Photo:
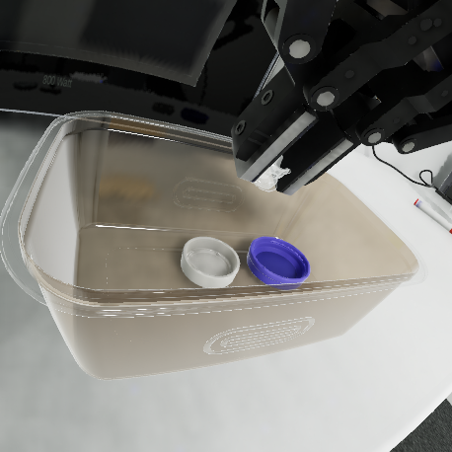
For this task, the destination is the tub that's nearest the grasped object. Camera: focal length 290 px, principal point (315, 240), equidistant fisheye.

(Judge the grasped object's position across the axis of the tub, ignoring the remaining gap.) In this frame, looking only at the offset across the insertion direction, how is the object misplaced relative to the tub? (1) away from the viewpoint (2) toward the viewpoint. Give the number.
1

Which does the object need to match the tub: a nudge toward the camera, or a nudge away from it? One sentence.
It needs a nudge toward the camera.

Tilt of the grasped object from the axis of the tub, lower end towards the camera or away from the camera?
away

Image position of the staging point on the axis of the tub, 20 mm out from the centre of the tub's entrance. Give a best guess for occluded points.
(278, 144)

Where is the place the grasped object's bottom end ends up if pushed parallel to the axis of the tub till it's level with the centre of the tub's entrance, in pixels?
(253, 181)

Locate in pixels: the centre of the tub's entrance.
(257, 187)

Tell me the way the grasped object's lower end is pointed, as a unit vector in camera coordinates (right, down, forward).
[-0.70, 0.58, 0.41]

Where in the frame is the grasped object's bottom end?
(256, 175)

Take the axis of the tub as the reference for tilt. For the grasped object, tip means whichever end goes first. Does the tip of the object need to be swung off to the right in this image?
Yes.

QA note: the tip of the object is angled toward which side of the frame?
Left
